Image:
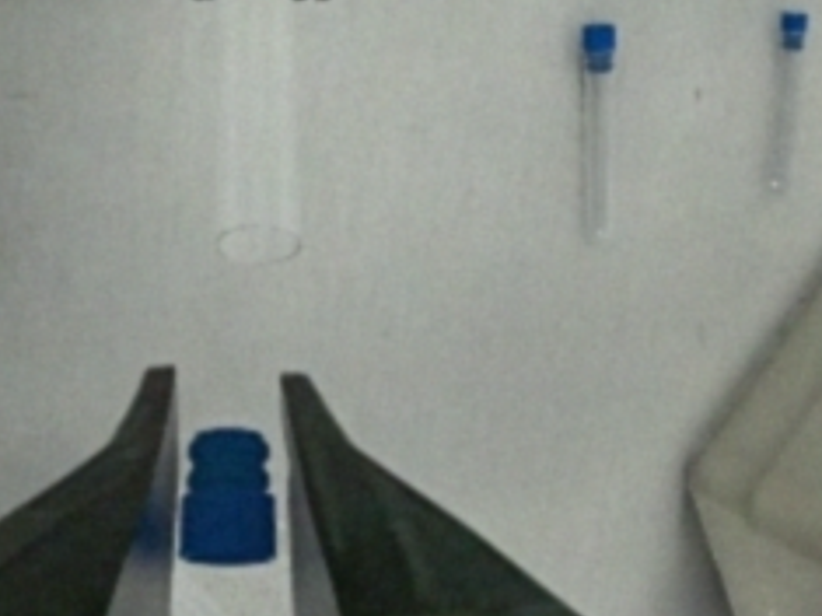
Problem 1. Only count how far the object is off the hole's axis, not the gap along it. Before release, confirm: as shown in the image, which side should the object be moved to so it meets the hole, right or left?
Right
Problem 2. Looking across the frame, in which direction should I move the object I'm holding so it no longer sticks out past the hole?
To the right.
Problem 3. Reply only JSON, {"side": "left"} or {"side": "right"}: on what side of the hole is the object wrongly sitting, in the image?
{"side": "left"}
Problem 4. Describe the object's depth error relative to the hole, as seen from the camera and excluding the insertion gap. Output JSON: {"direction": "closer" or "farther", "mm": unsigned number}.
{"direction": "farther", "mm": 4}
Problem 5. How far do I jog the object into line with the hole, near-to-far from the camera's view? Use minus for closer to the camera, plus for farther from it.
-4 mm
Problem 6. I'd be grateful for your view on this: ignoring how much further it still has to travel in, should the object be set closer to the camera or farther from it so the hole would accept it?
closer
